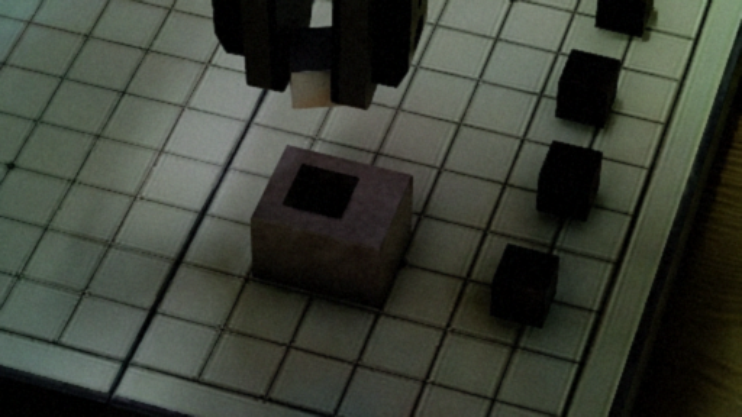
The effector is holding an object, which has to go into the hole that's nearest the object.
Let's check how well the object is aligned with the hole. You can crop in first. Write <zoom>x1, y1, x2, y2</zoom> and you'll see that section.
<zoom>160, 0, 420, 260</zoom>
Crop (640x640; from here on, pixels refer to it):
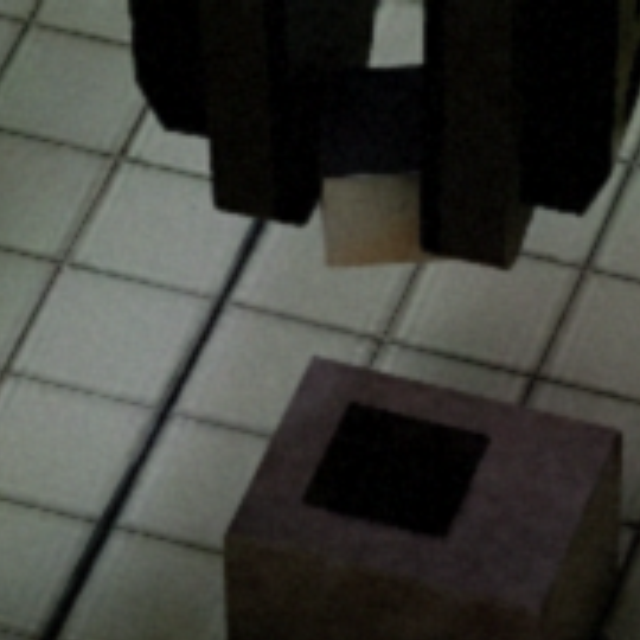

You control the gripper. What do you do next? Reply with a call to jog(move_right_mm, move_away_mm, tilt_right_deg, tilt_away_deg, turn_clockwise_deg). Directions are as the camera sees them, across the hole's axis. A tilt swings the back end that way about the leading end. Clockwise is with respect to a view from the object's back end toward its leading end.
jog(0.2, 0.2, 0, 5, 23)

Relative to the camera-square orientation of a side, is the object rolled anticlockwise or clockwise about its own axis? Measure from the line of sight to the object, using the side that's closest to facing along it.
anticlockwise

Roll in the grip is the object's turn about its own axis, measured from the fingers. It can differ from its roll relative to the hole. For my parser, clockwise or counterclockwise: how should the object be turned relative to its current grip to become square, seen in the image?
clockwise

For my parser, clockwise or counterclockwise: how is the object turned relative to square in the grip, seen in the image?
counterclockwise
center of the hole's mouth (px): (396, 469)
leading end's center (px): (392, 211)
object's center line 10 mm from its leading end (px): (391, 124)
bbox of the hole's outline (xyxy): [299, 401, 492, 539]
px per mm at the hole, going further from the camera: 9.0
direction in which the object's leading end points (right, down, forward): [-0.01, 0.62, 0.79]
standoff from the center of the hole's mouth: 29 mm
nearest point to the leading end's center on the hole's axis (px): (395, 209)
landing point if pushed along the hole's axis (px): (393, 471)
